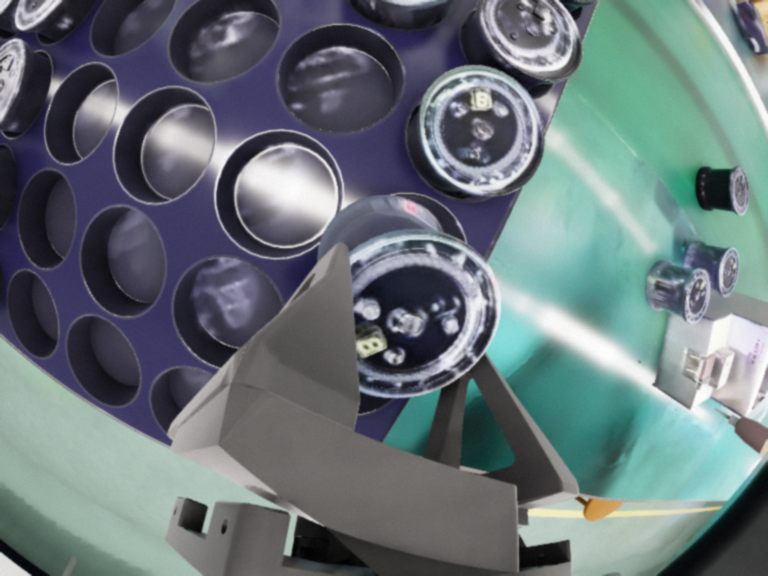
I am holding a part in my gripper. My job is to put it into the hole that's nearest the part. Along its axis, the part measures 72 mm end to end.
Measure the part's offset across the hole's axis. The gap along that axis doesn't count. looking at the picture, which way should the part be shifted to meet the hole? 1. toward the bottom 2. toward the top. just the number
1
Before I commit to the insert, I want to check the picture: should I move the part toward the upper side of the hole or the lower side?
Move it toward the lower side in the picture.
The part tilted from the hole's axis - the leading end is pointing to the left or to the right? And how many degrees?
Left, 1 deg
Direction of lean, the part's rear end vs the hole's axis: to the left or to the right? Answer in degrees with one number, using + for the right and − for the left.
+1
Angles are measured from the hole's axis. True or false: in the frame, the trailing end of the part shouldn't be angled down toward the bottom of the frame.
True
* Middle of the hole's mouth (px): [407, 257]
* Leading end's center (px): [381, 257]
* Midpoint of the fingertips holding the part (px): [407, 306]
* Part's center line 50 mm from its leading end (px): [400, 299]
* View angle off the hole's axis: 15 deg
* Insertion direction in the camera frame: [-0.14, -0.23, 0.96]
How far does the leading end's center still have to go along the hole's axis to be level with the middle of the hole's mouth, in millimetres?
Hard to tell when looking along the axis: roughly 6 to 27 mm. A side view would settle it.
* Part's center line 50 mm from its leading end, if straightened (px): [398, 275]
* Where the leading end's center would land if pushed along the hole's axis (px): [379, 254]
